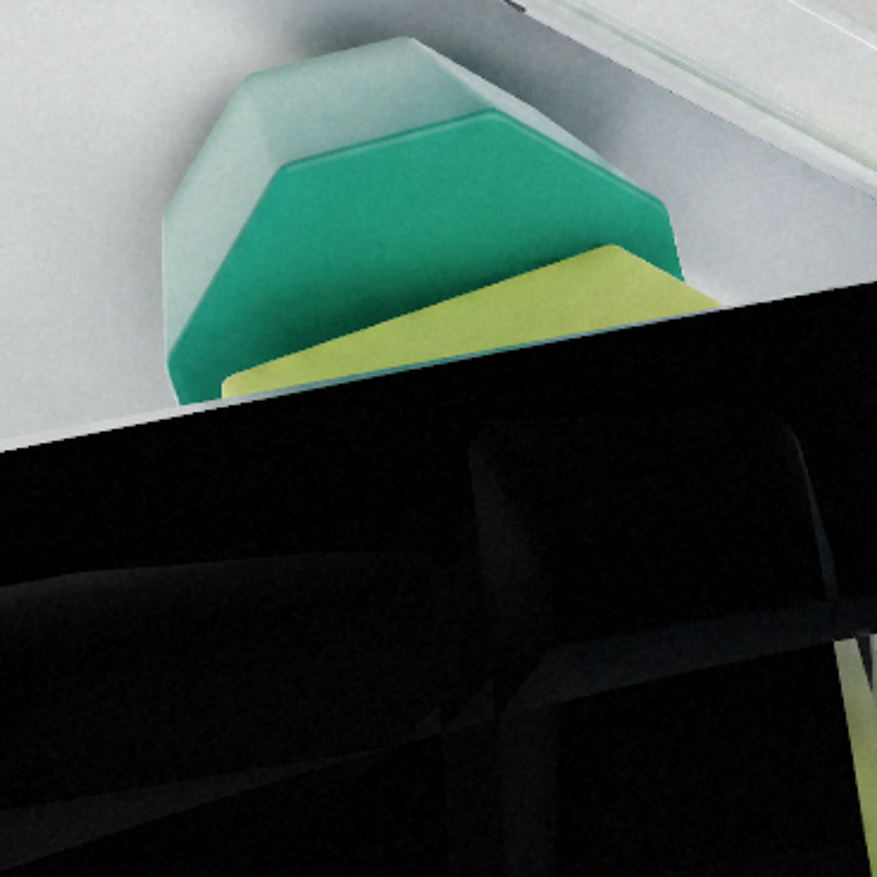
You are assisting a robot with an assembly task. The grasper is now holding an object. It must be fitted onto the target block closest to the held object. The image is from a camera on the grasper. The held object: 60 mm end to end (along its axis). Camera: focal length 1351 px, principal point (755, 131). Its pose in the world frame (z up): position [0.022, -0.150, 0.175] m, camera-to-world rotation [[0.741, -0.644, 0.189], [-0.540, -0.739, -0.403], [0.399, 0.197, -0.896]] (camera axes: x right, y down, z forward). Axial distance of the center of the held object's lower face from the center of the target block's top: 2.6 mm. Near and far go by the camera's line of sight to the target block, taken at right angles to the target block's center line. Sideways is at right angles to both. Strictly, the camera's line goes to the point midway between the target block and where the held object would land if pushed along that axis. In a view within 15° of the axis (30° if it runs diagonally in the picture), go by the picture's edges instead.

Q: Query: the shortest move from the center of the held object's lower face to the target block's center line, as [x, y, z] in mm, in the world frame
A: [4.0, 6.1, 0.0]

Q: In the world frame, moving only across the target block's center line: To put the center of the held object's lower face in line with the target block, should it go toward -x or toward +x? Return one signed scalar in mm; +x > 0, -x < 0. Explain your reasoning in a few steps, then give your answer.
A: Move to the right ≈ 2.4 mm, along [0.97, -0.25, 0.00]
Move away from the viewer ≈ -6.9 mm, along [-0.25, -0.97, 0.00]
x: 2.4 × 0.97 + -6.9 × -0.25 = 4.1 mm
So: 4.1

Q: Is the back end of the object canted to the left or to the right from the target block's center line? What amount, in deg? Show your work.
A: Leading end at (473, 488)
10 mm back along its center line: (525, 548)
If it were straight, that would be at (505, 554)
The difference has a component of 21.3 px to the right
At about 15.83 px/mm, that's 21.3 / 15.83 = 1.3 mm
Its back end leans asin(1.3 / 10) = 7° that way, so its leading end points to the left
So: right, 7°

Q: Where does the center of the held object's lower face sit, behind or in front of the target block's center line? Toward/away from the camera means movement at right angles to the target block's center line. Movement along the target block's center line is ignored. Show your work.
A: Leading end at (473, 488), target block at (456, 382)
Gap along the axis ≈ 2.6 mm
Pushed straight on, it lands at (465, 473)
Its miss has a component of 84.8 px away from the viewer
Scale that way ≈ 12.25 px/mm
Offset = 84.8 / 12.25 = 6.9 mm
So: behind

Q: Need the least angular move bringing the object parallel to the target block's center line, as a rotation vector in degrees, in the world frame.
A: [-4, -7, 0]
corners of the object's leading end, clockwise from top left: (214, 375), (615, 238), (678, 578), (323, 753)
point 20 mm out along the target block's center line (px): (523, 503)
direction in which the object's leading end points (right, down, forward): [-0.52, -0.17, 0.83]
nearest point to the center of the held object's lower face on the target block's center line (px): (463, 395)
